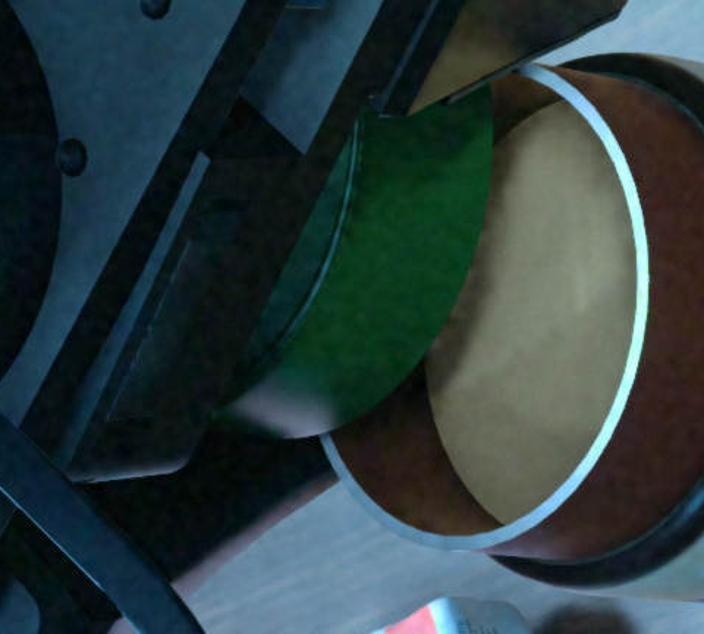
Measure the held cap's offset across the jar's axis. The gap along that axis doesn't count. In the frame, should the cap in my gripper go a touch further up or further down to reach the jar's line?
down

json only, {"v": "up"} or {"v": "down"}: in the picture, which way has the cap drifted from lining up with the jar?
{"v": "up"}

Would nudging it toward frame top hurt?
Yes

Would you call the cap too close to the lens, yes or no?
No
